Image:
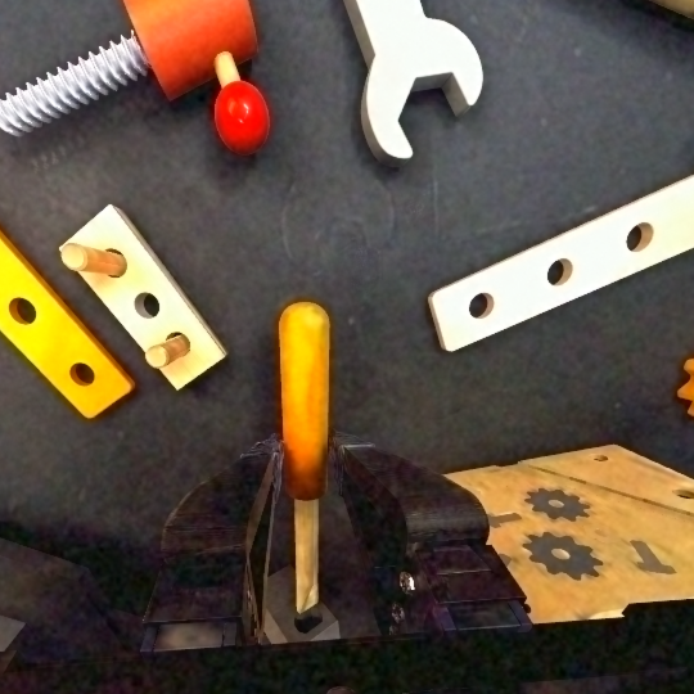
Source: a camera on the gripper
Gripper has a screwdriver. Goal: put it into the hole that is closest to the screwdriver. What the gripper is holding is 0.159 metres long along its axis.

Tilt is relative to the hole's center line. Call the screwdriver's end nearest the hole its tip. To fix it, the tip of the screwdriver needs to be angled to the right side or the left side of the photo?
It needs to be angled to the right side.

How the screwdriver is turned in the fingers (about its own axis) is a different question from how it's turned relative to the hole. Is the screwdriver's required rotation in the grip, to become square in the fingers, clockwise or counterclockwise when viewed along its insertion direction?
Clockwise

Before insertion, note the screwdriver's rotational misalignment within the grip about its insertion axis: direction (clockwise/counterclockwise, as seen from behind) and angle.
Counterclockwise, 31°

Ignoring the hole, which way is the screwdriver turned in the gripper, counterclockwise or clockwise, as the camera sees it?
It's turned counterclockwise in the gripper.

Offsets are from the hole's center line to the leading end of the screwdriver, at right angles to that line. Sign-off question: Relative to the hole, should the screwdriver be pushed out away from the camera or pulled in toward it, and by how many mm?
In toward the camera, 7 mm

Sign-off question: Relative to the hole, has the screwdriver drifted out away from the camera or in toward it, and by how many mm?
Out away from the camera, 7 mm

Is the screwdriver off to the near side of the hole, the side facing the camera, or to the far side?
far
